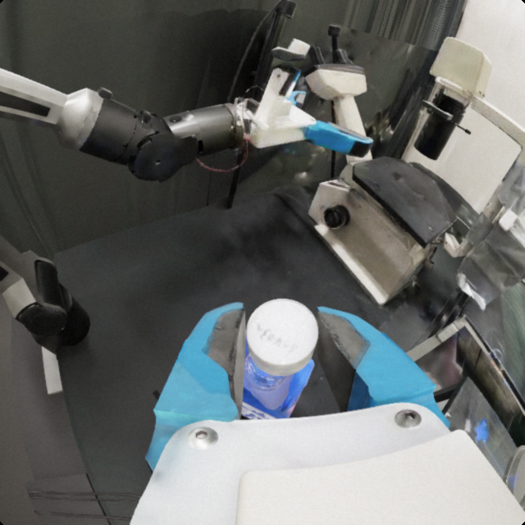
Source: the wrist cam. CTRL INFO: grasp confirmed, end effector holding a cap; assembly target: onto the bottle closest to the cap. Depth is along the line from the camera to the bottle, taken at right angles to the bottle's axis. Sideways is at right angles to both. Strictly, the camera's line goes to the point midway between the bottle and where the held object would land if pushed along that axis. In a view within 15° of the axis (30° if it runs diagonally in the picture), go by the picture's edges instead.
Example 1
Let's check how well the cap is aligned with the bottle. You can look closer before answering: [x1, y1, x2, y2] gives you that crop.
[230, 280, 350, 400]
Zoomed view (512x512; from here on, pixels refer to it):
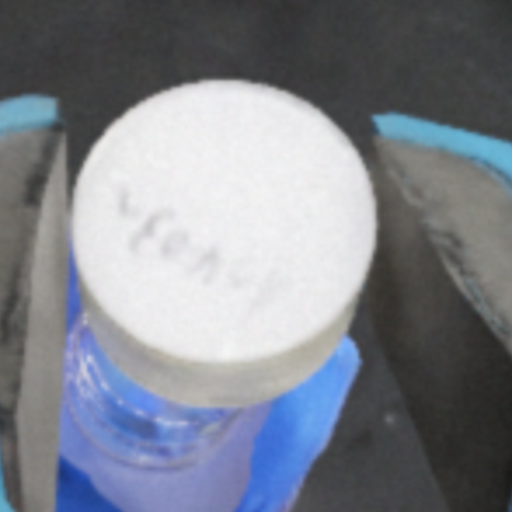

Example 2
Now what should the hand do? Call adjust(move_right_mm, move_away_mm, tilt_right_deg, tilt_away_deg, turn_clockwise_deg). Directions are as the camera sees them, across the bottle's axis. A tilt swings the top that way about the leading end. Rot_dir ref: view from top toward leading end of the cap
adjust(0.0, -0.1, 8, 7, 0)

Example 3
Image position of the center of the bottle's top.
(179, 335)

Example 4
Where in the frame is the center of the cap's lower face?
(219, 271)

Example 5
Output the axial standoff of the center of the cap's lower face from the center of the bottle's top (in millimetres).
33

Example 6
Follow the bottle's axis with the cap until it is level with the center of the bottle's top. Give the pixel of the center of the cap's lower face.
(179, 334)
